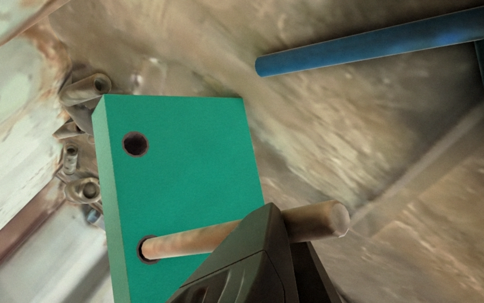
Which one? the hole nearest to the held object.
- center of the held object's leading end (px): (150, 249)
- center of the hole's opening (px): (150, 249)
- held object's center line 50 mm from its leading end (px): (205, 239)
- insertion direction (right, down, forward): [-0.52, 0.27, 0.81]
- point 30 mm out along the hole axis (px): (170, 245)
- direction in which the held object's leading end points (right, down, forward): [-0.61, 0.26, 0.74]
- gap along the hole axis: 22.8 mm
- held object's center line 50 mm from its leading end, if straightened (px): (192, 240)
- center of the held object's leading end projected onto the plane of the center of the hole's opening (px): (136, 251)

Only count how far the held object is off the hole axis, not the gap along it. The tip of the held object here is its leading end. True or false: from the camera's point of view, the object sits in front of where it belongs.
True

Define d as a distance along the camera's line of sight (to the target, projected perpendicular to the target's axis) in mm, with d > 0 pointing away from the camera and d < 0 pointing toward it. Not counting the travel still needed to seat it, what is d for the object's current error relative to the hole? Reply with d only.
-8.0

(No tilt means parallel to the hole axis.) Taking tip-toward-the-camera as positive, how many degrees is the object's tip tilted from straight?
7 degrees
